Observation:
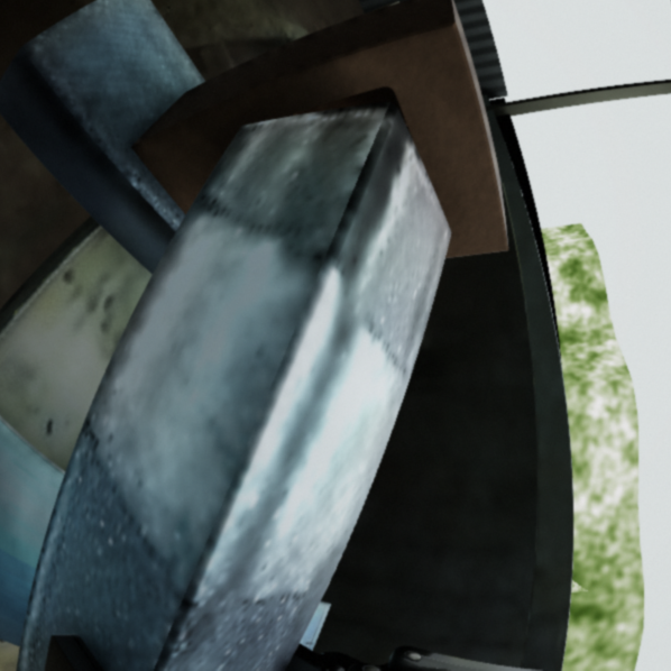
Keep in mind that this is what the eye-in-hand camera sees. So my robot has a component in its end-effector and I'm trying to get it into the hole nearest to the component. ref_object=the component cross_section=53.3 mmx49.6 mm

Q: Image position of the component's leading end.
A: (349, 181)
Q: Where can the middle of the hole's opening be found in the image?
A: (347, 177)
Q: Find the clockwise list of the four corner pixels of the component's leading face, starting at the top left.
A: (238, 126), (394, 100), (452, 236), (323, 228)
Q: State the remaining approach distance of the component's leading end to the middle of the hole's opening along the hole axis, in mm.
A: 11.4 mm
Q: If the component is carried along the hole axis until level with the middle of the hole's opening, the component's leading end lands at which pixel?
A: (356, 158)
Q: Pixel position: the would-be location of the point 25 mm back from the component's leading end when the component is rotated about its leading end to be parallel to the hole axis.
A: (329, 245)
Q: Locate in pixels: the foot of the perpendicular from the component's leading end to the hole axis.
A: (339, 200)
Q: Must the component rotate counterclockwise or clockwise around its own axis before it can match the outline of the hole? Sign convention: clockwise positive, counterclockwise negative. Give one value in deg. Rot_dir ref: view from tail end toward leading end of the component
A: -1
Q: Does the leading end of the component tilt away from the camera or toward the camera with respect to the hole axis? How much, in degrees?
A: 15 degrees toward
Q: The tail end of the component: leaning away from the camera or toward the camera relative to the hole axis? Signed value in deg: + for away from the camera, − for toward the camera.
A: 15
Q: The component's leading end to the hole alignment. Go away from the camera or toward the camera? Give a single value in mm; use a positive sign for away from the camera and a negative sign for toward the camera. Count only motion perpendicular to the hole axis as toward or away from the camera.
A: 8.6
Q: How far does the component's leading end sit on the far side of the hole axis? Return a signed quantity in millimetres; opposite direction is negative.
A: -8.6
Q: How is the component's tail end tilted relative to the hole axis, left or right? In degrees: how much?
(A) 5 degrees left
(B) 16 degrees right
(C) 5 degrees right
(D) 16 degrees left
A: A
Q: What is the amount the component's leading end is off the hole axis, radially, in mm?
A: 8.7
